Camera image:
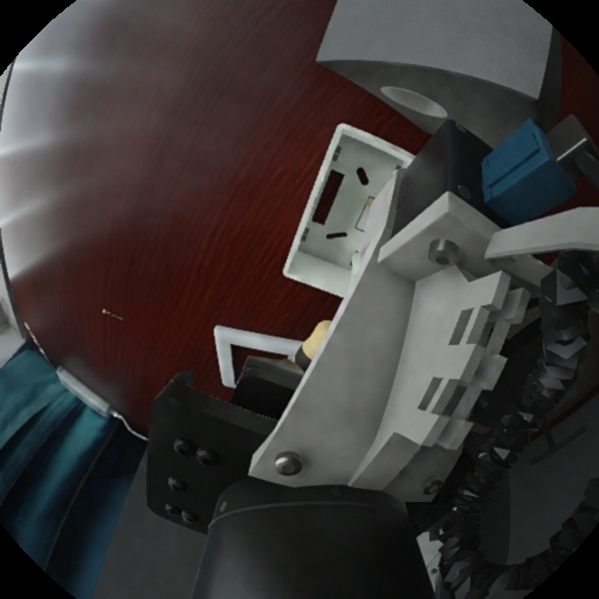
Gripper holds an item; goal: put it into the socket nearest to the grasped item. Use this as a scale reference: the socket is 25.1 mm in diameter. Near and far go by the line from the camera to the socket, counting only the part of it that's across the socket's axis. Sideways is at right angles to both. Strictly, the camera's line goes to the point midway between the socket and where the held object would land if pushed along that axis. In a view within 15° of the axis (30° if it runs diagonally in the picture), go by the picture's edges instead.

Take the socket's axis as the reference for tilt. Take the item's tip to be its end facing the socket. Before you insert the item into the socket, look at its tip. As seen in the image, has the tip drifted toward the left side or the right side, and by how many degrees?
The right side, 2 degrees
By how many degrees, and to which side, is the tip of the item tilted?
2° to the right
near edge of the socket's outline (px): (416, 93)
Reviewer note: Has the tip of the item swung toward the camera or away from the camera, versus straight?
The tip has swung 13° away from the camera.
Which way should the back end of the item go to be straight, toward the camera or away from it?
Away from the camera, by 13°.
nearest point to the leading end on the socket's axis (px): (325, 320)
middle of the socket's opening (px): (414, 102)
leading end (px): (335, 325)
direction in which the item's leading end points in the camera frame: [0.38, -0.84, -0.39]
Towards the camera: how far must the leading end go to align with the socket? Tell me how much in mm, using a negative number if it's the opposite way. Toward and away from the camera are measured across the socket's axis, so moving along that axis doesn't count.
-0.2
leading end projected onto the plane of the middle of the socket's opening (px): (427, 107)
